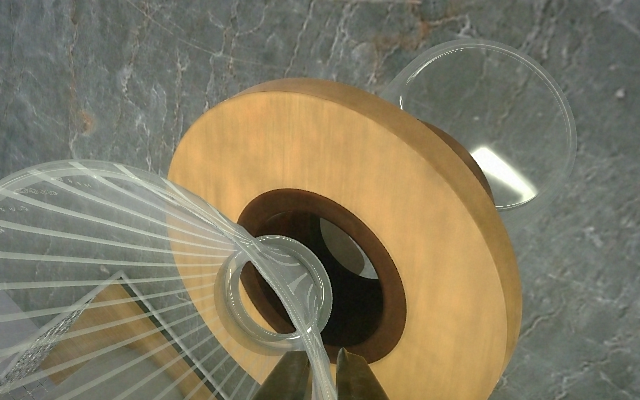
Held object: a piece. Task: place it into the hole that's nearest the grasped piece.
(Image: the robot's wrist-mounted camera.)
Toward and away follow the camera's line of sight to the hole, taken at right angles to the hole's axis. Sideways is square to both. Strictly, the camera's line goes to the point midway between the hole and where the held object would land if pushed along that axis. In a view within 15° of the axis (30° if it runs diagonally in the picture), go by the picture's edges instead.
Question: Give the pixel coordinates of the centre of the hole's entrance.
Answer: (314, 281)
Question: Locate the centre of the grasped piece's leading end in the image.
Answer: (279, 290)
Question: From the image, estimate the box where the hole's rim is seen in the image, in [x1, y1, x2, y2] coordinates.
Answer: [252, 212, 381, 346]
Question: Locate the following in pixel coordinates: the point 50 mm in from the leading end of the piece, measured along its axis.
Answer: (185, 355)
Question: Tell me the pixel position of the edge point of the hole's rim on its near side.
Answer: (355, 243)
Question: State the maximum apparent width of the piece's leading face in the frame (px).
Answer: 117 px
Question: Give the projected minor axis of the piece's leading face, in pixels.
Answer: 100 px
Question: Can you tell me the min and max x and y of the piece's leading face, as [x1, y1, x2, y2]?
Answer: [227, 234, 333, 346]
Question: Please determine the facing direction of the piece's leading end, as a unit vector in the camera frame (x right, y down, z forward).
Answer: [0.37, -0.18, 0.91]
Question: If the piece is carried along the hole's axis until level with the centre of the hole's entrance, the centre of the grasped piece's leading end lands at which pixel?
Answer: (305, 267)
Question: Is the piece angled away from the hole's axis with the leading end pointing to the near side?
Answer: No
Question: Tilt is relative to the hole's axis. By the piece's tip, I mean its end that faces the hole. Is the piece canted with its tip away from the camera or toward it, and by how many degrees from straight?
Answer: Tip away from the camera, 20°
